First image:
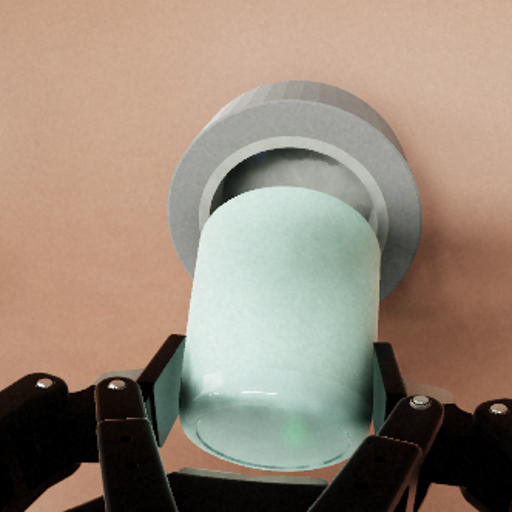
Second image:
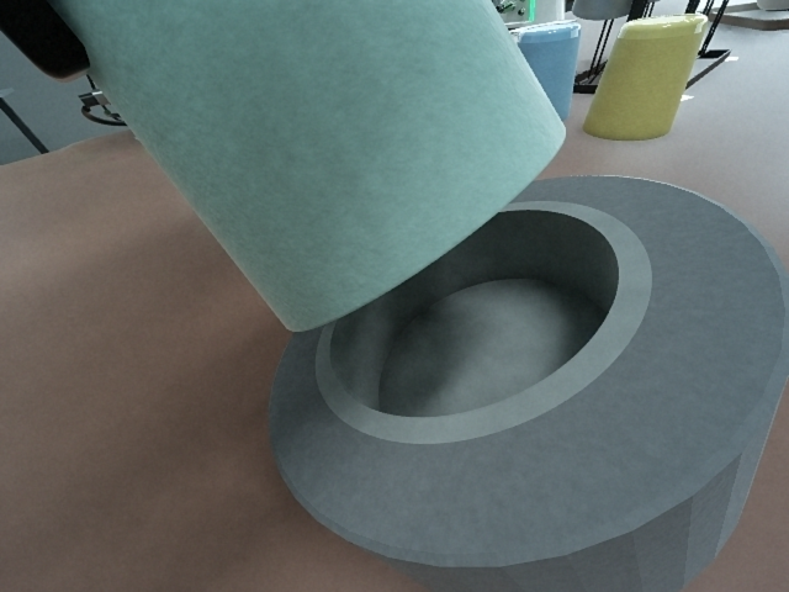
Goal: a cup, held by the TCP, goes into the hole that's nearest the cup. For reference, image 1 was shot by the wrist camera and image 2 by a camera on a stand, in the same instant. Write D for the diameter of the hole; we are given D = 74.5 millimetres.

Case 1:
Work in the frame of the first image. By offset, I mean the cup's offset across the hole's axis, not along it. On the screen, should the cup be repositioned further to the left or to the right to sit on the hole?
It should be repositioned further to the left.

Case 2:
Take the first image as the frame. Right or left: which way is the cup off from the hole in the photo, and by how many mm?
Right, 1 mm

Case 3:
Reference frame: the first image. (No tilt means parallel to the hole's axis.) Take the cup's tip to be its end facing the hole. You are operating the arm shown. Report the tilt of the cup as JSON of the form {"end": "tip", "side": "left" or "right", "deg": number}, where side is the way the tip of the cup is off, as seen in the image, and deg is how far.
{"end": "tip", "side": "left", "deg": 3}

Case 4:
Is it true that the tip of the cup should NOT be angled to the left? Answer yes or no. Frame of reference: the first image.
yes

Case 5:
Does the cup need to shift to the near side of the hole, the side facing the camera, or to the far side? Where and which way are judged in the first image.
near

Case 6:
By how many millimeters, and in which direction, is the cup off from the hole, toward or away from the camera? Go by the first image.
4 mm away from the camera

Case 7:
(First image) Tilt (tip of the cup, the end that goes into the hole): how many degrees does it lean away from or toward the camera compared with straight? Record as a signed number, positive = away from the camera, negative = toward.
-13°

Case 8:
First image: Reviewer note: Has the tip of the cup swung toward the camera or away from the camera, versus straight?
The tip has swung 13° toward the camera.

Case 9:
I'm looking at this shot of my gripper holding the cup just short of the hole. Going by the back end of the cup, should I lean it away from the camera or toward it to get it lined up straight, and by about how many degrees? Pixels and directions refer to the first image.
Toward the camera, 13°
